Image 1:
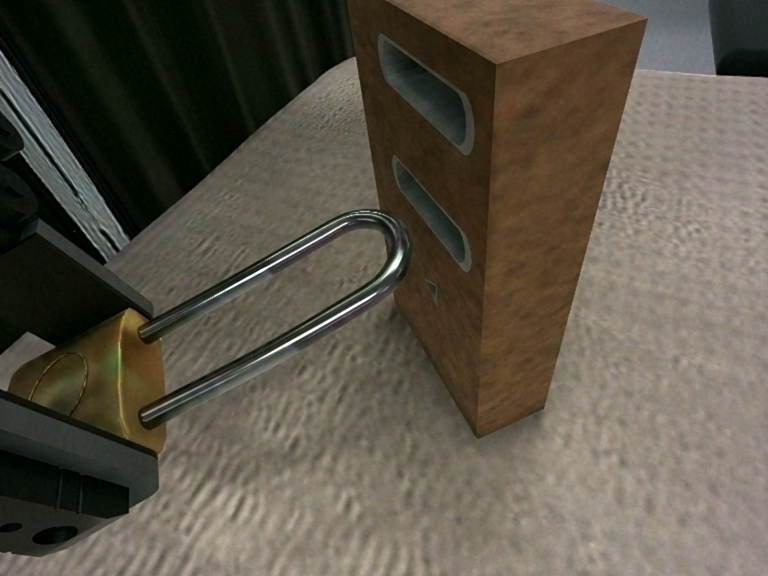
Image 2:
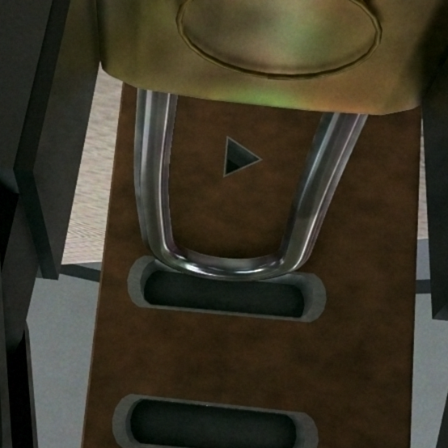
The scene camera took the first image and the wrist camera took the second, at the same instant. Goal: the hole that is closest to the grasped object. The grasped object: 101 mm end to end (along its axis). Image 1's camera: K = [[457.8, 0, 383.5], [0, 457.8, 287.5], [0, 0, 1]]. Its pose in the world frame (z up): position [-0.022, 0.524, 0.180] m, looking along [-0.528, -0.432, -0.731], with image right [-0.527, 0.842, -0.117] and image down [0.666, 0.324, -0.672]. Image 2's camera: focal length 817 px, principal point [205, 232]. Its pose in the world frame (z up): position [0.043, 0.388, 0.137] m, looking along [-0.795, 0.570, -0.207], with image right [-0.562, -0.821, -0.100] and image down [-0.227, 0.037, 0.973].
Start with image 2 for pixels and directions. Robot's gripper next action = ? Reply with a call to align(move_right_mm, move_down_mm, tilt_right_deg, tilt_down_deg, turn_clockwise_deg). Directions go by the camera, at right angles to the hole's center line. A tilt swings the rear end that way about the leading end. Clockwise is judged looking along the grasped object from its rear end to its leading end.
align(1.4, 2.0, -3, 13, 0)
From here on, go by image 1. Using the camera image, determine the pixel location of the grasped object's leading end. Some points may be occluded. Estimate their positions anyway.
[407, 227]
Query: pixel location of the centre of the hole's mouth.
[427, 208]
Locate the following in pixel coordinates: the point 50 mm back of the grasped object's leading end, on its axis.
[218, 331]
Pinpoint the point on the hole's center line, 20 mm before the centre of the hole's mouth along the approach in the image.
[347, 237]
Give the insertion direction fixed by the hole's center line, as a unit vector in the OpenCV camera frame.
[0.92, -0.35, 0.18]
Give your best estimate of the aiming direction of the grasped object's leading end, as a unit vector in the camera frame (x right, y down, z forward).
[0.87, -0.48, -0.01]
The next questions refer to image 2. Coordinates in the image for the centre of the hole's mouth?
[226, 288]
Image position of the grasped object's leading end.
[221, 274]
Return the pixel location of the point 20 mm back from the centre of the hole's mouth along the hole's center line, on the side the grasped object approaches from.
[231, 273]
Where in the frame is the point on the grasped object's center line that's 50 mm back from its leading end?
[249, 143]
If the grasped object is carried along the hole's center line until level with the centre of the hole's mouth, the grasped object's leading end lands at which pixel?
[220, 279]
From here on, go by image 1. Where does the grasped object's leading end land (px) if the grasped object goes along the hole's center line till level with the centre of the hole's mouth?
[430, 218]
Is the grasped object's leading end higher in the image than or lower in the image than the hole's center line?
lower
